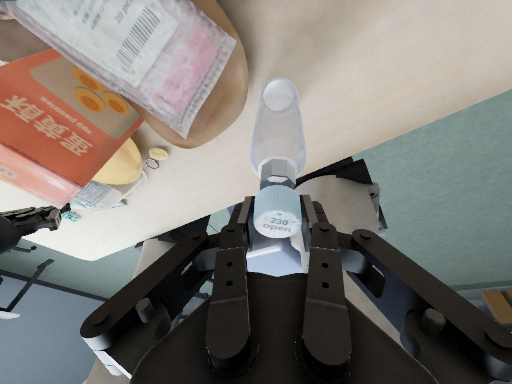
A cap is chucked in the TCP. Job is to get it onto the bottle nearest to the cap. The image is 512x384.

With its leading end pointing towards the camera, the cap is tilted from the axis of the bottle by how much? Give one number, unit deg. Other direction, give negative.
-4
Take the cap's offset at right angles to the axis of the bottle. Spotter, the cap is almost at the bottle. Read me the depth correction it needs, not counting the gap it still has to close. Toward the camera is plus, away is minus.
+4.9 mm
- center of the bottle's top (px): (277, 188)
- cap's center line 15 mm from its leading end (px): (277, 216)
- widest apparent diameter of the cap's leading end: 45 px
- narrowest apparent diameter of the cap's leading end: 31 px
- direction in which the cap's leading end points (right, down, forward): [0.07, -0.70, 0.71]
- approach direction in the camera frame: [0.08, -0.74, 0.67]
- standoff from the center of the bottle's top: 8.9 mm
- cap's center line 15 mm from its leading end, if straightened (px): (276, 217)
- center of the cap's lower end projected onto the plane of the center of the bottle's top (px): (277, 192)
